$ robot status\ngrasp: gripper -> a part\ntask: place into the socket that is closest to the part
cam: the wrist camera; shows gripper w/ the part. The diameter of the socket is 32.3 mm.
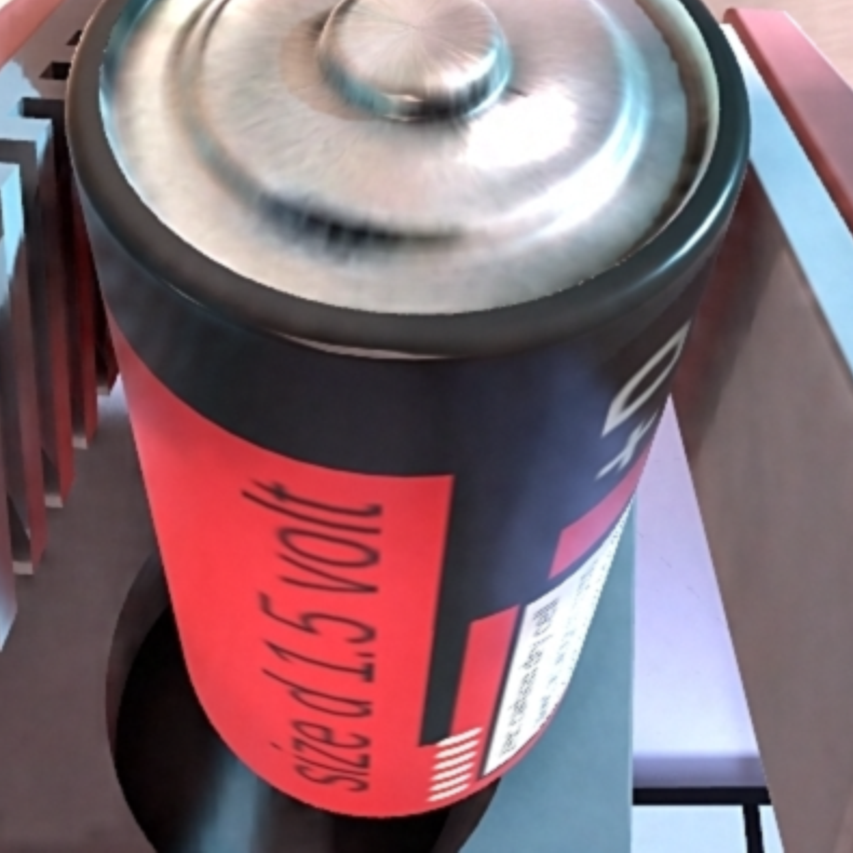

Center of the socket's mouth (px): (317, 666)
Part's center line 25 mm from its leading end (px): (391, 421)
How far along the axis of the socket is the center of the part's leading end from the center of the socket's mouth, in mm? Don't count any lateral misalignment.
Unclear when looking along the axis: roughly 0 to 9 mm. A look from the side would settle it.
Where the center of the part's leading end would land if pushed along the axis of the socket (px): (374, 601)
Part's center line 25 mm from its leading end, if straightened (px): (437, 474)
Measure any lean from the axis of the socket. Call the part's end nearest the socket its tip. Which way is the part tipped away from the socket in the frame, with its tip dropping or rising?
dropping
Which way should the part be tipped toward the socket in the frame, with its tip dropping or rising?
rising
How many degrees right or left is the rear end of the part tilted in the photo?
7° left.
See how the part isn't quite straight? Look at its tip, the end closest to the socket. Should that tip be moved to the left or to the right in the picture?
Left
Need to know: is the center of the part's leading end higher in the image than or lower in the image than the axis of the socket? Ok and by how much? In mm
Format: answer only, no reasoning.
4.9 mm higher
